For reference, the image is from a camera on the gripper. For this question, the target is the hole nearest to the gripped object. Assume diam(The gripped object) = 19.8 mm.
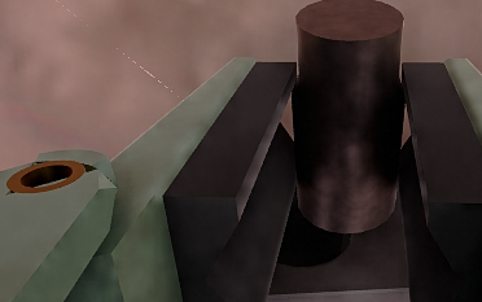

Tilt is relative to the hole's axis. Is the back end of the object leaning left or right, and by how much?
Left, 4°
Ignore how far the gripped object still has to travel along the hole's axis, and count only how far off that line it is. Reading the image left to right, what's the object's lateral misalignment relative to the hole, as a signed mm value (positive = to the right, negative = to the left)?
+9.0 mm
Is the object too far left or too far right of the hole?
right
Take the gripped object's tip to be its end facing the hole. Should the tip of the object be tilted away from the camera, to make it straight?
Yes
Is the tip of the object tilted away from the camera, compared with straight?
No
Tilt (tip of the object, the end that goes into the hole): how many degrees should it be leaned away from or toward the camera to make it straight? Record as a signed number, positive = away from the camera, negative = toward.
3°
